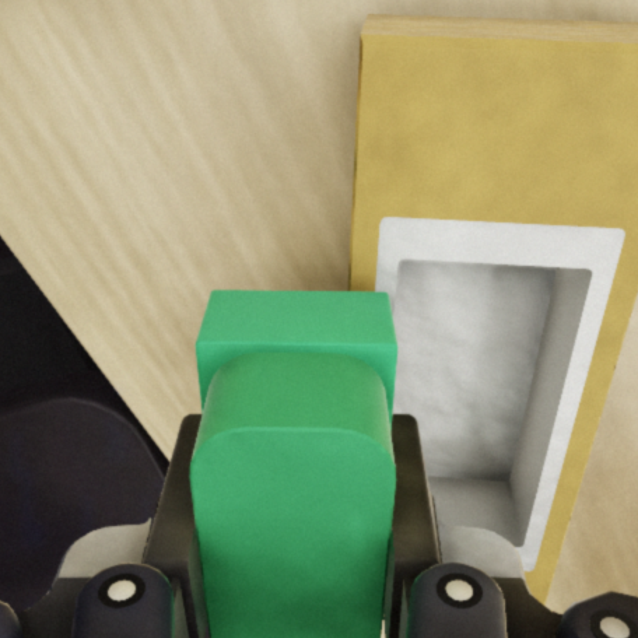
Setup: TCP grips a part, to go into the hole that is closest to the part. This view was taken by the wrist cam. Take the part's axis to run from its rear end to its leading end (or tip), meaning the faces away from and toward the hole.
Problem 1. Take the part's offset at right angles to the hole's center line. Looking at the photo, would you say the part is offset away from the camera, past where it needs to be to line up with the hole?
Yes
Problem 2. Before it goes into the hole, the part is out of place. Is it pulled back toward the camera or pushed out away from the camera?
Pushed out
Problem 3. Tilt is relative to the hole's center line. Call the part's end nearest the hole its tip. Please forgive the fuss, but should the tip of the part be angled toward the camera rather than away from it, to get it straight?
No
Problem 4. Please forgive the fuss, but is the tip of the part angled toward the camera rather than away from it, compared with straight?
Yes
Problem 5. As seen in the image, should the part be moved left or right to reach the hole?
Right
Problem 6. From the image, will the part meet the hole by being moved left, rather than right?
No
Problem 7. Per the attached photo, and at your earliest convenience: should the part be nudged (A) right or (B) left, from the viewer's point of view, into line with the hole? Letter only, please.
A
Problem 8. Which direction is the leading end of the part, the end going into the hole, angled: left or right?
left
